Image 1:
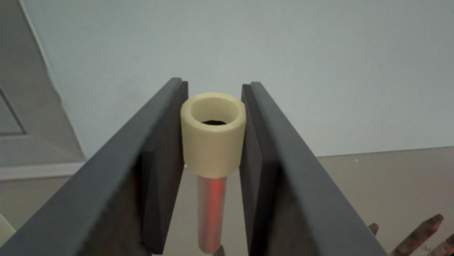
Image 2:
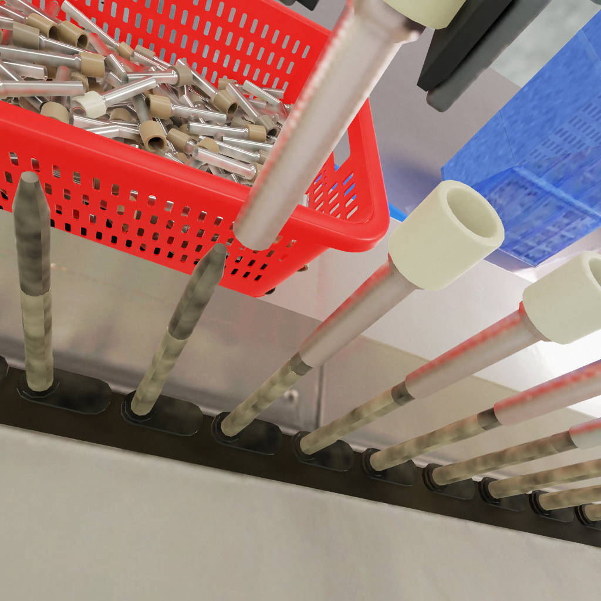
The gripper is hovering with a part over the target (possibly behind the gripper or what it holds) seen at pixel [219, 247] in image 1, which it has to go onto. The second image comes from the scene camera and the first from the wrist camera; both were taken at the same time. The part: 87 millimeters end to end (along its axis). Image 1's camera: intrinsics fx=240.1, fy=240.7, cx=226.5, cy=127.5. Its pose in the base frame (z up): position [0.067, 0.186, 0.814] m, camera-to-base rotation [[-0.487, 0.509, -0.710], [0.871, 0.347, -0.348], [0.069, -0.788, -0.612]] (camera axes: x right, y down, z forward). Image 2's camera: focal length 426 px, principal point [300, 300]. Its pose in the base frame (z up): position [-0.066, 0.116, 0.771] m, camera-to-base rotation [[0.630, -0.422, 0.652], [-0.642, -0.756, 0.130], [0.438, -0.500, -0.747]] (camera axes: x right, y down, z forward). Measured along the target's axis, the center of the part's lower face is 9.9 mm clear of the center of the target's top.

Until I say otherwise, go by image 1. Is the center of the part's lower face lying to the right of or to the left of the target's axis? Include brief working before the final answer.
Lower end at [209, 242], target at [219, 247]
Gap along the axis ≈ 9.9 mm
Pushed straight on, it lands at [209, 251]
Its miss has a component of 10.5 px to the left
Scale that way ≈ 1.76 px/mm
Offset = 10.5 / 1.76 = 6.0 mm
Answer: Left

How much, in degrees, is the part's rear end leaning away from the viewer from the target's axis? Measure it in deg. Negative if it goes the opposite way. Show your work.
If it were straight, the part would be seen about 27° from end-on
It's seen about 26° from end-on
Its rear end leans 27 - 26 = 1° toward the viewer, so its lower end points away from the viewer
Answer: -1

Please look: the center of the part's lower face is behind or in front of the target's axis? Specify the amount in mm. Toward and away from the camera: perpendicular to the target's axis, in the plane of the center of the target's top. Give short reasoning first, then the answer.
Image 1: lower end at [209, 242], target at [219, 247]
Image 2: lower end at [253, 233], target at [220, 248]
Let g be the gap along the axis, d the offset away from image 1's camera, and s the offset to the right in image 1
s ≈ -6.0 mm
In image 1 it looks 2.0 mm out along the axis: 0.43 g + 0.9 d + 0.04 s = 2.0
In image 2 it looks 7.9 mm out along the axis: 0.66 g - 0.75 d + 0.04 s = 7.9
Solving: g = 9.8 mm, d = -2.2 mm
Answer: 2.2 mm in front
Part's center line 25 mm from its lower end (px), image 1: [210, 216]
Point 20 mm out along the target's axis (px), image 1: [221, 229]
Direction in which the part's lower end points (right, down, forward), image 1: [-0.07, 0.78, 0.62]
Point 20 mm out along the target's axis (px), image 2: [243, 202]
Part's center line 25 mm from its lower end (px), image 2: [291, 167]
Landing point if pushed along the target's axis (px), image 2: [241, 253]
